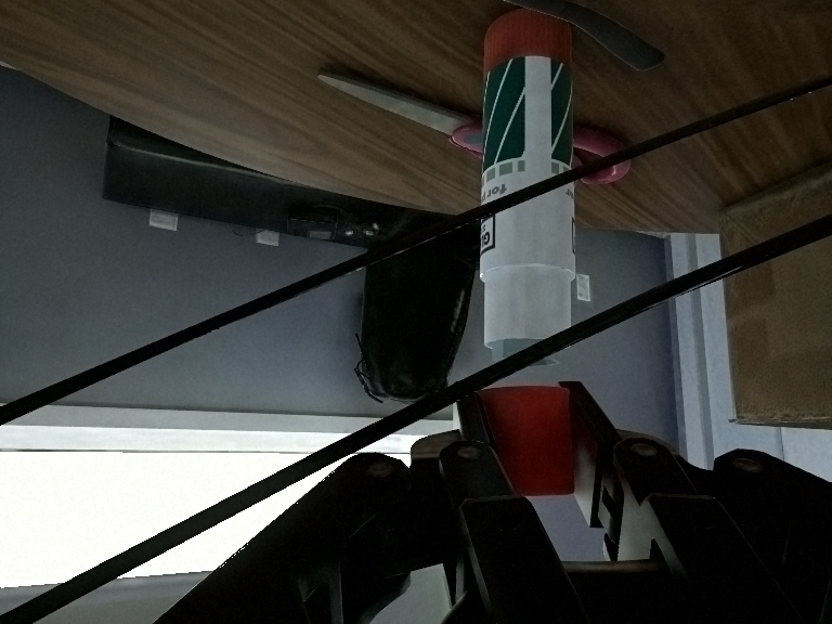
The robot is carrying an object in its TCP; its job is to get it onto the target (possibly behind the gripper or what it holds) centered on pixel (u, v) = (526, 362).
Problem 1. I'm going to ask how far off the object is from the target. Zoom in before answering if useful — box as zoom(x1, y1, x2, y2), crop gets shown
zoom(410, 310, 620, 520)
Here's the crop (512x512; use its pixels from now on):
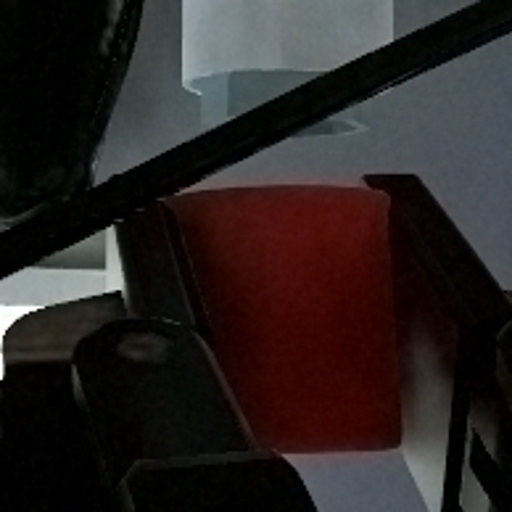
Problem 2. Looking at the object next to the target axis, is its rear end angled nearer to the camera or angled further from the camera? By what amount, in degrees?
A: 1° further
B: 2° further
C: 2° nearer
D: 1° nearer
C
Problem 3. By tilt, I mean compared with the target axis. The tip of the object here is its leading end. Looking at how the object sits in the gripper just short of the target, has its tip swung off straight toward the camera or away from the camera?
Its tip has swung 2° away from the camera.
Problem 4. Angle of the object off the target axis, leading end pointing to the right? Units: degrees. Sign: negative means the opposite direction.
-4
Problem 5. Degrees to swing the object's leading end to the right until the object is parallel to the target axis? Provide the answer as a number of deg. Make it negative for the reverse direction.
4
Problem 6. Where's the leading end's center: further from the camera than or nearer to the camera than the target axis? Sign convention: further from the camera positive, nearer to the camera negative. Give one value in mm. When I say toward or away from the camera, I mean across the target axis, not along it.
0
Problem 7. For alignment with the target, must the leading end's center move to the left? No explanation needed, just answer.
no
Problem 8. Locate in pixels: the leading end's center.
(268,201)
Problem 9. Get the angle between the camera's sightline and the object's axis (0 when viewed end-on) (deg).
83°
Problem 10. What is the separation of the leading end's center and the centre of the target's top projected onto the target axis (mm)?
8 mm
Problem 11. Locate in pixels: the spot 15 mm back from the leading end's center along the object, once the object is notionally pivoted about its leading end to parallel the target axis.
(268,338)
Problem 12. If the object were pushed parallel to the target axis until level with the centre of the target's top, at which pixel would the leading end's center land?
(269,127)
